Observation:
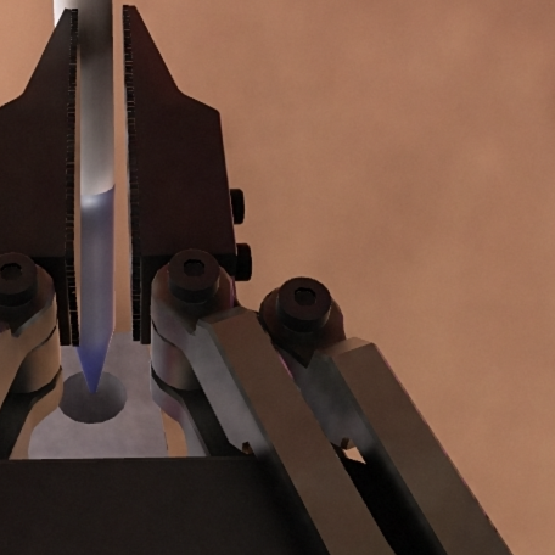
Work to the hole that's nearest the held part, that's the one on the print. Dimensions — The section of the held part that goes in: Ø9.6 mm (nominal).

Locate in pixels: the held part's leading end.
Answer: (93, 391)

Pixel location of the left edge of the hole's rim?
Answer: (56, 397)

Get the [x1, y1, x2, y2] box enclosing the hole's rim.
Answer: [57, 370, 126, 423]

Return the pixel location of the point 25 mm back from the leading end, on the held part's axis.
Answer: (90, 286)

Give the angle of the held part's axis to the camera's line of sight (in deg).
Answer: 52

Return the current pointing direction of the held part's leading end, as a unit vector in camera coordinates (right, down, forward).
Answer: [0.01, 0.90, 0.44]

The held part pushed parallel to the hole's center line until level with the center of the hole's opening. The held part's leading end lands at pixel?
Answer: (93, 396)

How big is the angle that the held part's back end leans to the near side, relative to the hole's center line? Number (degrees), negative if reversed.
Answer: -9

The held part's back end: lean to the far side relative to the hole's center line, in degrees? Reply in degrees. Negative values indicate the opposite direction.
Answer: 9
